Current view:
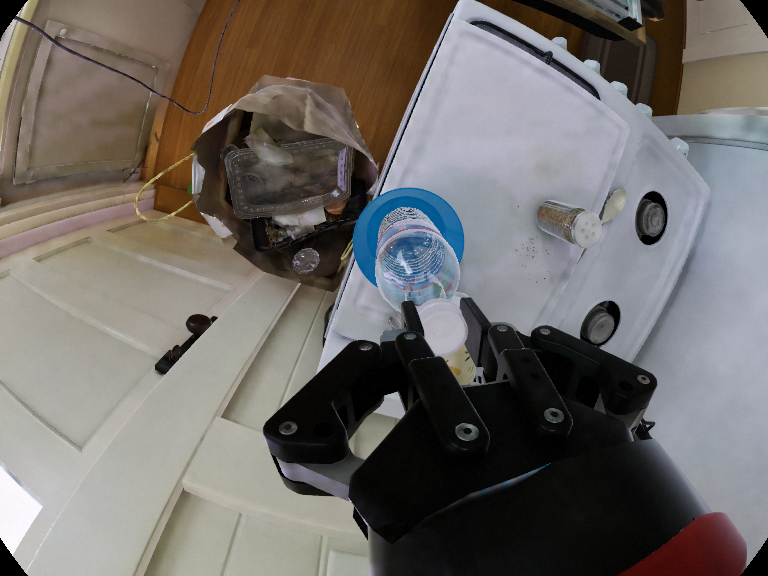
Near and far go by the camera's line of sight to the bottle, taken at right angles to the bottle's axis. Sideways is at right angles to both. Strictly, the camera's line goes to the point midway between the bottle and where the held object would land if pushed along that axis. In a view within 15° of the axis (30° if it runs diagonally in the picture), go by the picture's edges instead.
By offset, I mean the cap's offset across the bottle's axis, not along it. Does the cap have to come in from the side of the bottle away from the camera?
Yes
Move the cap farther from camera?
No
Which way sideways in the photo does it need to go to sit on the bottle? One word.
left
